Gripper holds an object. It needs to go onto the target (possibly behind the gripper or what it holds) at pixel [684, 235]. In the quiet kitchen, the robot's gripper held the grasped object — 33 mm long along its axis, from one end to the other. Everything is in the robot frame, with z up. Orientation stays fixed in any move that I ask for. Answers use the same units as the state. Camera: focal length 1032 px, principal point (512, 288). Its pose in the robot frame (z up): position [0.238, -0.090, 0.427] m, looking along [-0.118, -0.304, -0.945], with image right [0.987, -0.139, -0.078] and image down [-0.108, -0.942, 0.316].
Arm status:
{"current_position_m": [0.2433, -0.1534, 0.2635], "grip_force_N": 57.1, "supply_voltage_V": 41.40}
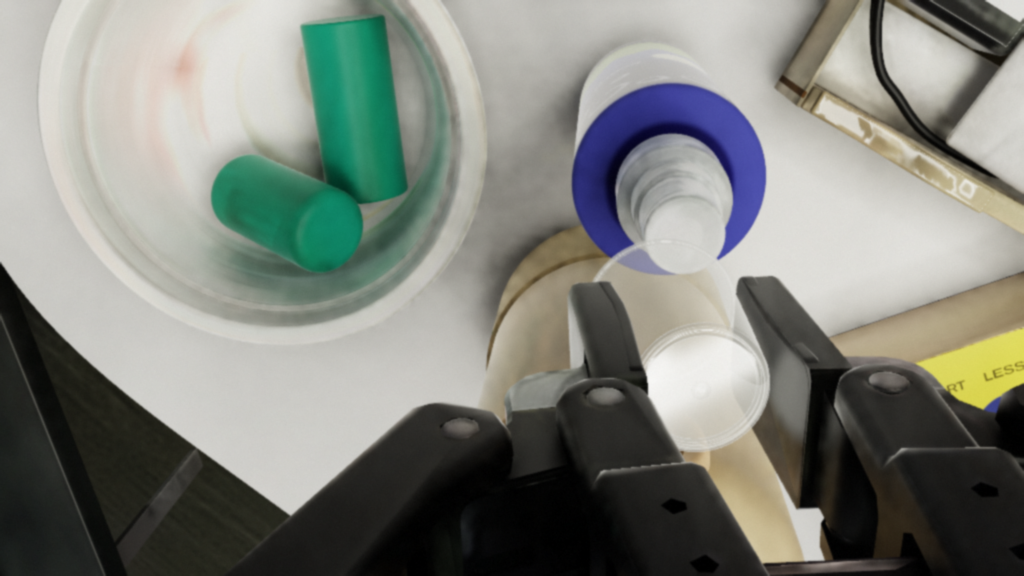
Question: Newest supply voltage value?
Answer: 41.40 V
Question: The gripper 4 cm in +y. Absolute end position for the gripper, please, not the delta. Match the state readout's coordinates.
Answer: [0.2433, -0.1134, 0.2635]
